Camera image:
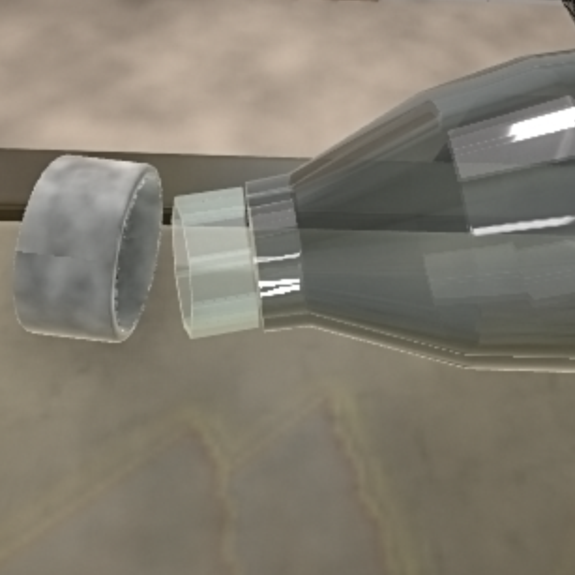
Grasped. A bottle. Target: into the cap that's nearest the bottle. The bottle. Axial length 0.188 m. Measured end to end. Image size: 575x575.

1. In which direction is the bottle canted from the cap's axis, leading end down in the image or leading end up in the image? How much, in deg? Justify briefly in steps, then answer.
Leading end at (182, 267)
50 mm back along its center line: (467, 221)
If it were straight, that would be at (476, 300)
The difference has a component of 78.3 px up in the image
At about 5.91 px/mm, that's 78.3 / 5.91 = 13.2 mm
Its back end leans asin(13.2 / 50) = 15° that way, so its leading end points down in the image
So: down, 15°
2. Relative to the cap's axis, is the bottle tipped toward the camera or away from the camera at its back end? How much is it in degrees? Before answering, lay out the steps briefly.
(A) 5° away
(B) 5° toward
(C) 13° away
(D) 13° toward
If it were straight, the bottle would be seen about 79° from end-on
It's seen about 84° from end-on
Its back end leans 84 - 79 = 5° away from the camera, so its leading end points toward the camera
So: A
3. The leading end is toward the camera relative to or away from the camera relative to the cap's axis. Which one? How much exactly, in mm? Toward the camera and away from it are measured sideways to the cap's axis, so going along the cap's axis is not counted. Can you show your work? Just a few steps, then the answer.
Leading end at (182, 267), cap at (139, 251)
Gap along the axis ≈ 6.9 mm
Pushed straight in, it lands at (142, 262)
Its miss has a component of 4.8 px away from the camera
Scale that way ≈ 1.44 px/mm
Offset = 4.8 / 1.44 = 3.3 mm
So: away, 3.3 mm
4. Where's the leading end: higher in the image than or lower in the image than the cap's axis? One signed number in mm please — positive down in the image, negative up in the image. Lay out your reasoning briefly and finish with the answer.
Leading end at (182, 267), cap at (139, 251)
Gap along the axis ≈ 6.9 mm
Pushed straight in, it lands at (142, 262)
Its miss has a component of 10.3 px down in the image
Scale that way ≈ 6.18 px/mm
Offset = 10.3 / 6.18 = 1.7 mm
So: 1.7
